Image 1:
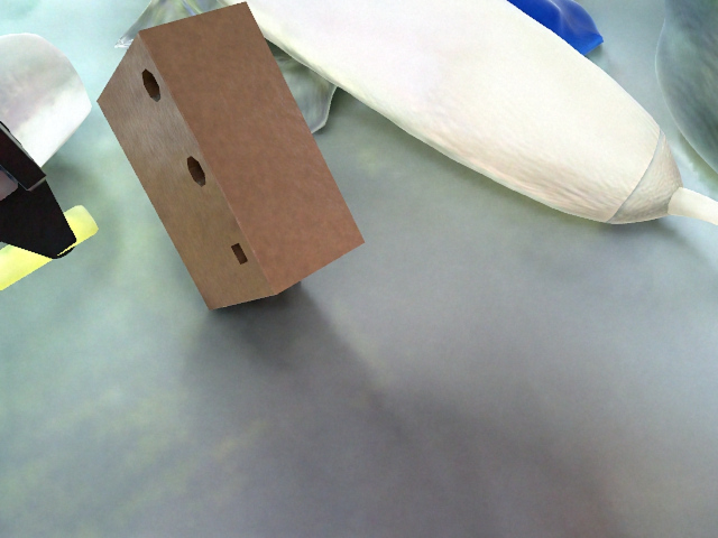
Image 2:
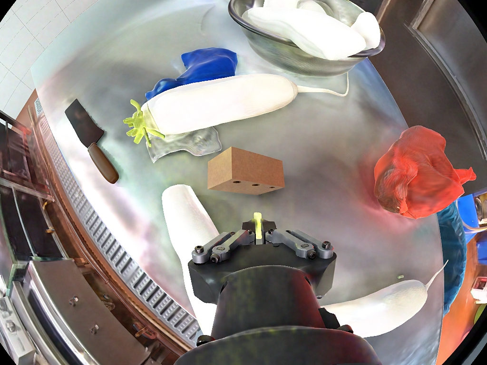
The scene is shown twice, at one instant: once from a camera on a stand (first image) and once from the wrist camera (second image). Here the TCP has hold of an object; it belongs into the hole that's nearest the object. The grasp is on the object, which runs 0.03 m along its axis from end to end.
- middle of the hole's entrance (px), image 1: [196, 171]
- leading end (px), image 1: [92, 215]
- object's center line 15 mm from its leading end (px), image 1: [39, 247]
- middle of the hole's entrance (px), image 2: [255, 185]
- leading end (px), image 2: [257, 212]
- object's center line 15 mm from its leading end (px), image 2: [257, 225]
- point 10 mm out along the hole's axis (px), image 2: [256, 193]
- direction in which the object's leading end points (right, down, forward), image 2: [-0.04, -1.00, 0.06]
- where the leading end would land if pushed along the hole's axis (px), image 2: [255, 185]
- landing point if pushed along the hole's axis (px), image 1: [196, 171]

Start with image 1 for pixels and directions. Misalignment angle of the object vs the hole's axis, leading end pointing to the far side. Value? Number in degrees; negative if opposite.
-9

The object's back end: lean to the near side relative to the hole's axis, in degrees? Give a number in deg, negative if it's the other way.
-9

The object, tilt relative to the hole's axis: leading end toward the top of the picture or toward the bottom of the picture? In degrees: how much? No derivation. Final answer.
8 deg up

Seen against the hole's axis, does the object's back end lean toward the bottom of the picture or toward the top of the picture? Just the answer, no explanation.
down
